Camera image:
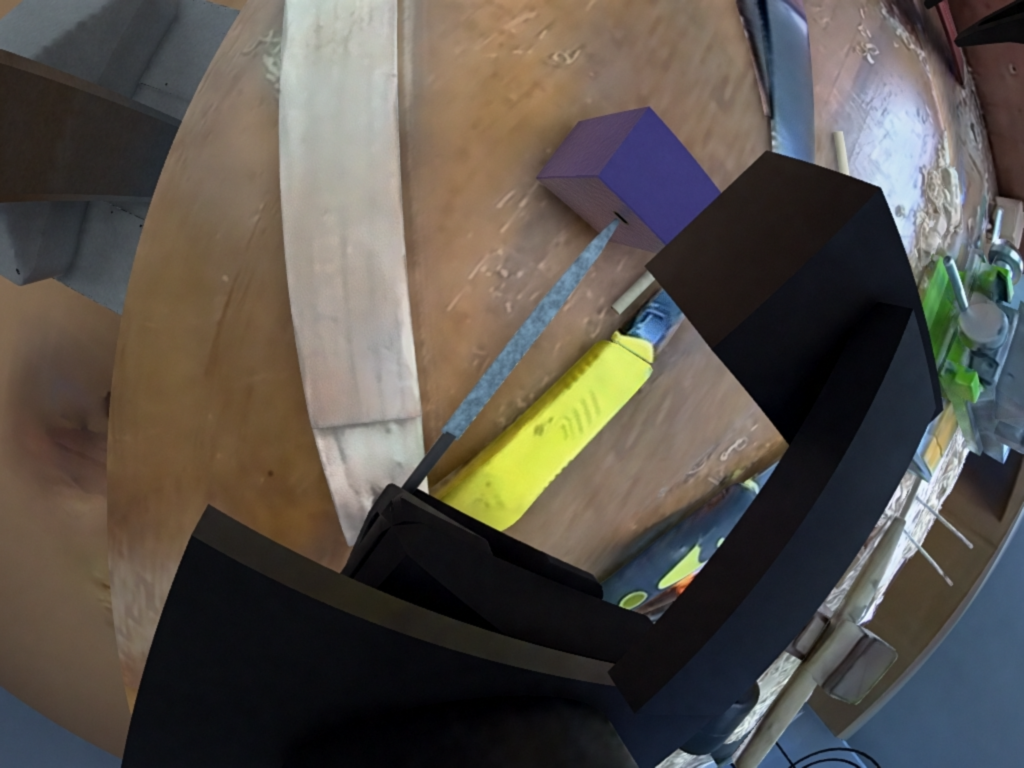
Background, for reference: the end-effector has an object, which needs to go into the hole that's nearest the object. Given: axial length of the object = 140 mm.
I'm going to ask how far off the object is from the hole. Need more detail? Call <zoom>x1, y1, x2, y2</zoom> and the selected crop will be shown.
<zoom>530, 190, 650, 310</zoom>
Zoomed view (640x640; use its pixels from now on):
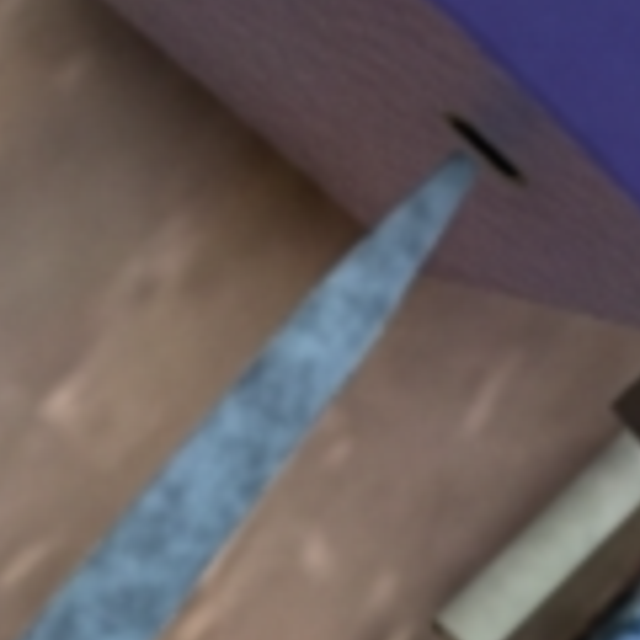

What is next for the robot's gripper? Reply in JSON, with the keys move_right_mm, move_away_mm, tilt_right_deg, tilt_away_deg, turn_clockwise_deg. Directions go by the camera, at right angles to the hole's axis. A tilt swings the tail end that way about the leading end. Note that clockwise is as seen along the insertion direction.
{"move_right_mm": 0.5, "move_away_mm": -0.3, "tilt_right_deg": 3, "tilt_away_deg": 2, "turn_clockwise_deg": 0}

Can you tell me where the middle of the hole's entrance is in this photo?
(485, 148)

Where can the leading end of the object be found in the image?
(468, 159)

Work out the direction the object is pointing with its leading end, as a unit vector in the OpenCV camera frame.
[0.61, -0.78, -0.12]

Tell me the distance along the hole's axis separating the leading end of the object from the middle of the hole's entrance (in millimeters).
1.1

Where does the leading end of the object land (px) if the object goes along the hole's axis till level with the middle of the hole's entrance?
(478, 145)

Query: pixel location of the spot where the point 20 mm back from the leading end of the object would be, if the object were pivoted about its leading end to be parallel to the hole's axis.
(276, 432)
